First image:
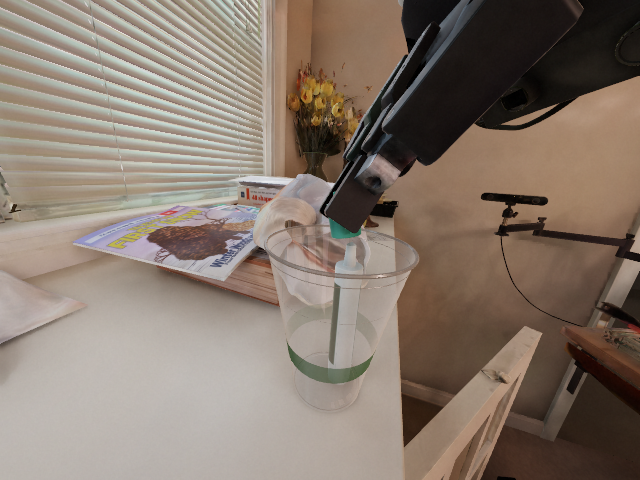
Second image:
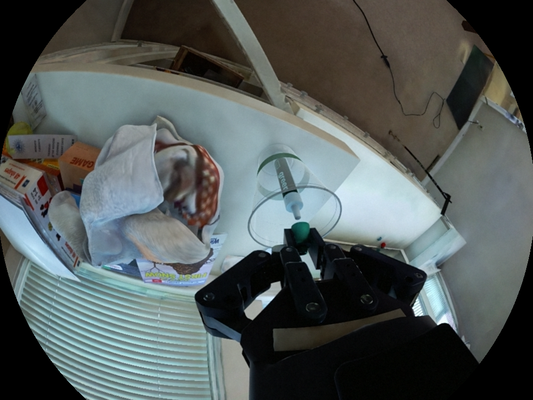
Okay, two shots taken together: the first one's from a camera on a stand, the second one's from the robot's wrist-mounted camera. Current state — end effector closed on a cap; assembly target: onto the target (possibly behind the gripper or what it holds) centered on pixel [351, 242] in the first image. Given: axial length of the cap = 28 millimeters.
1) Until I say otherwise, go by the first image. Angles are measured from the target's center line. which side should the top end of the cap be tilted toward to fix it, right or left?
right
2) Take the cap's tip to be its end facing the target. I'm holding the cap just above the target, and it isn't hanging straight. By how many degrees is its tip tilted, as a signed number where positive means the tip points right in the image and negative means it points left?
12.1°
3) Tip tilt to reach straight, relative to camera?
5.9° away from the camera.
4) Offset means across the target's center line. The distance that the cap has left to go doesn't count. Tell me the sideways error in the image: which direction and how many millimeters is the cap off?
Left, 3.8 mm
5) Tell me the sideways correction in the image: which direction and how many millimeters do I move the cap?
Right, 3.8 mm
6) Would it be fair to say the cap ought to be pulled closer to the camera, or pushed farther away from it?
pushed
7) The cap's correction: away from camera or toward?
Away from the camera.
